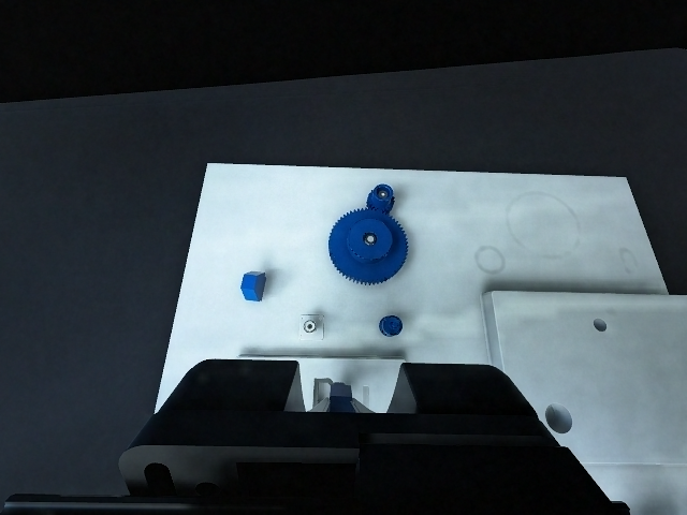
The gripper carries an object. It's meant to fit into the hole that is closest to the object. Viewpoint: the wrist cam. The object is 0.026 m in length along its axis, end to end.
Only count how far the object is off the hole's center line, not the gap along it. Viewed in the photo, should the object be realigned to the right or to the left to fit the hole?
Left

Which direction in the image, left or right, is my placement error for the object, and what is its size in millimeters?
Right, 9.7 mm

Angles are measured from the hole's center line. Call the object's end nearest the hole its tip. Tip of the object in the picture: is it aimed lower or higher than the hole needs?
higher

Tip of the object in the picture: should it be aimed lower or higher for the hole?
lower

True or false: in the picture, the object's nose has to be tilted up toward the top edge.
False

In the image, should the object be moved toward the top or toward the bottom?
Bottom

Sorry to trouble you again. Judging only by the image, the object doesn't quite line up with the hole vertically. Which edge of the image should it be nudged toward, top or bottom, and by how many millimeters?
Bottom, 2.6 mm
